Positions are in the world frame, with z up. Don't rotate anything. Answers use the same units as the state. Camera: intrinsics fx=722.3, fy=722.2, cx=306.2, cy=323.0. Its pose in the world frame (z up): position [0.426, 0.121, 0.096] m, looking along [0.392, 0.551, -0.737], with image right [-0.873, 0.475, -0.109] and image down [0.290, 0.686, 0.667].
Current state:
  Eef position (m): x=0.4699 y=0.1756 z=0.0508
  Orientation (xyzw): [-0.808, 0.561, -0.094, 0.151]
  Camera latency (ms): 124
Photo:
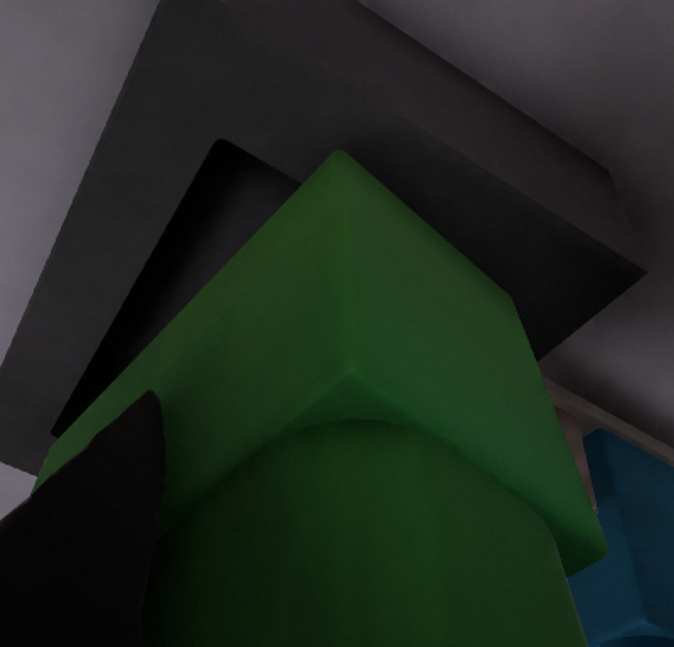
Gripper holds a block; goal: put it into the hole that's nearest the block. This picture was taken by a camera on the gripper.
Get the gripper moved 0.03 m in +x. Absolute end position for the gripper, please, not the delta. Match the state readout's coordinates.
x=0.4999 y=0.1756 z=0.0508
